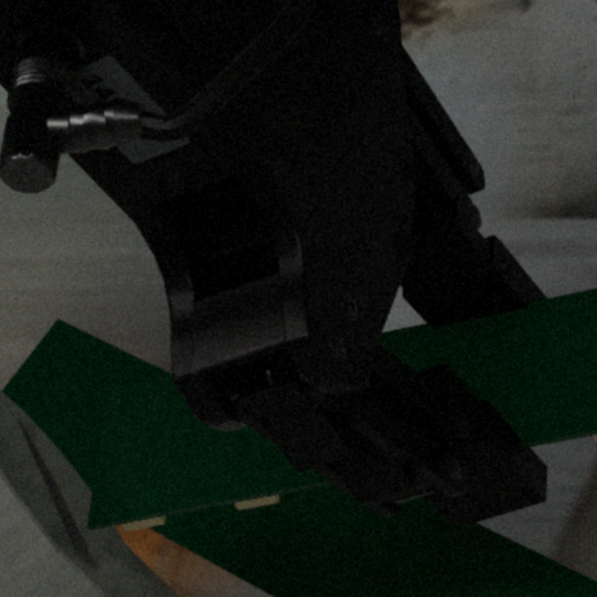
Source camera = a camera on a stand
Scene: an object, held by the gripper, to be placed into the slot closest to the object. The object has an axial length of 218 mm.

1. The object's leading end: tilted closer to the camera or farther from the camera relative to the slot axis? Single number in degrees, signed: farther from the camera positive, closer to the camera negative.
17
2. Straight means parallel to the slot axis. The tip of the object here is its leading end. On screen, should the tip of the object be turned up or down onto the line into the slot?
down
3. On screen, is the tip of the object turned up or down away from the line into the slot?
up
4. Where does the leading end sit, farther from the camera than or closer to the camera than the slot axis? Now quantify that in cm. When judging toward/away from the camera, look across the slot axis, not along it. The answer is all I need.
0.03 cm closer
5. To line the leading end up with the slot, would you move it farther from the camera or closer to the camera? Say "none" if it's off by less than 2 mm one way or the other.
none
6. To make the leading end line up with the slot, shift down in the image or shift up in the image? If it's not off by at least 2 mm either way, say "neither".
neither
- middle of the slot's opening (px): (56, 493)
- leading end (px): (100, 461)
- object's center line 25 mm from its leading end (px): (227, 436)
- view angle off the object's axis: 65 degrees
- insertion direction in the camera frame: [-0.80, 0.59, 0.12]
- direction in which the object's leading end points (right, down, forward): [-0.92, 0.18, 0.35]
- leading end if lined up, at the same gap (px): (99, 460)
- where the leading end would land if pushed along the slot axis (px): (57, 494)
